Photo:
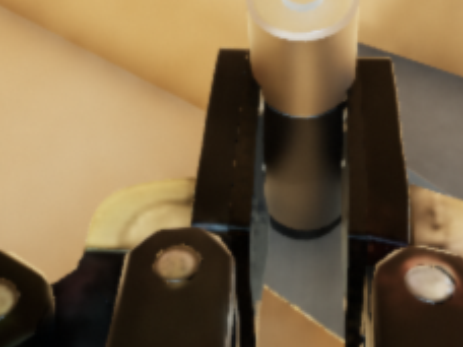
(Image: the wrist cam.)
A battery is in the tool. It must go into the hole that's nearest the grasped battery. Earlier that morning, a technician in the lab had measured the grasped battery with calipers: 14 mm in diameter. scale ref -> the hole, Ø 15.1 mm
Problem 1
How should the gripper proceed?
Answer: Swing the battery's tail end 23° toward the bottom of the picture, pivoting on its leading end. Then guide it straight in.
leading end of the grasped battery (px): x=304, y=192
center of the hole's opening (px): x=303, y=193
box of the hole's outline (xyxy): [256, 147, 349, 240]
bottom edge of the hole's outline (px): x=304, y=240
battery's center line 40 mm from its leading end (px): x=302, y=35
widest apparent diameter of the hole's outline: 94 px
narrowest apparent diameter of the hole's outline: 92 px
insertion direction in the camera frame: [0.11, 0.29, 0.95]
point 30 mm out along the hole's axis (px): x=299, y=163
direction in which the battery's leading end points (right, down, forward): [0.08, 0.64, 0.76]
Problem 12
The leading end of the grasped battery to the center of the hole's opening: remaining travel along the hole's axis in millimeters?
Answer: Hard to tell when looking along the axis: about 0 to 11 mm. A side view would help.
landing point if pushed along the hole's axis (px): x=305, y=194
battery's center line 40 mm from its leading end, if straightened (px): x=300, y=148
